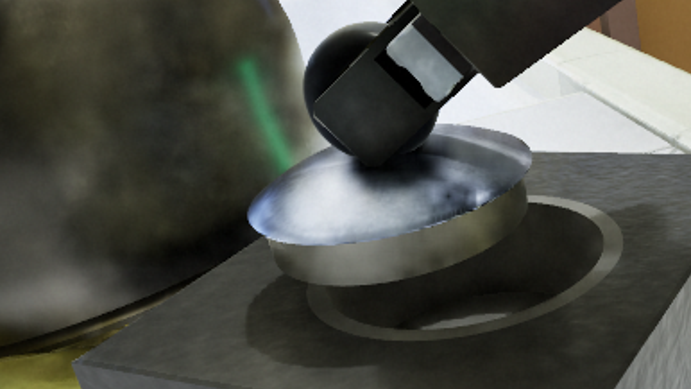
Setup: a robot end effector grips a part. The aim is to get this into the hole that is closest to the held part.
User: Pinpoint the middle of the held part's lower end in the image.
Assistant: (401, 223)
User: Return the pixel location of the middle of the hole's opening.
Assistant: (464, 258)
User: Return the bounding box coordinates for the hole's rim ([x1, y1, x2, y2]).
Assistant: [326, 202, 603, 329]
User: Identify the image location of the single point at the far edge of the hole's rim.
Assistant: (450, 208)
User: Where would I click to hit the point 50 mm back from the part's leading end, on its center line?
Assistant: (356, 39)
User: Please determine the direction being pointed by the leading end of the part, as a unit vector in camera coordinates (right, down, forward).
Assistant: [0.17, 0.89, 0.41]
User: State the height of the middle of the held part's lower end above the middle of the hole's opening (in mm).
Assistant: 13 mm
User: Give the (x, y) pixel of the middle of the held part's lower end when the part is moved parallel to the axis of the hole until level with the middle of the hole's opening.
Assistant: (411, 266)
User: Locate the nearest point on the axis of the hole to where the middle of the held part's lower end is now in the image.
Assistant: (455, 214)
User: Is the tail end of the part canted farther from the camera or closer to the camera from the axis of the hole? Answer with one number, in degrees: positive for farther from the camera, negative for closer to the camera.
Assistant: 0
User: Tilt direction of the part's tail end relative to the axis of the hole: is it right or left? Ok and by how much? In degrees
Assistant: Left, 1 deg
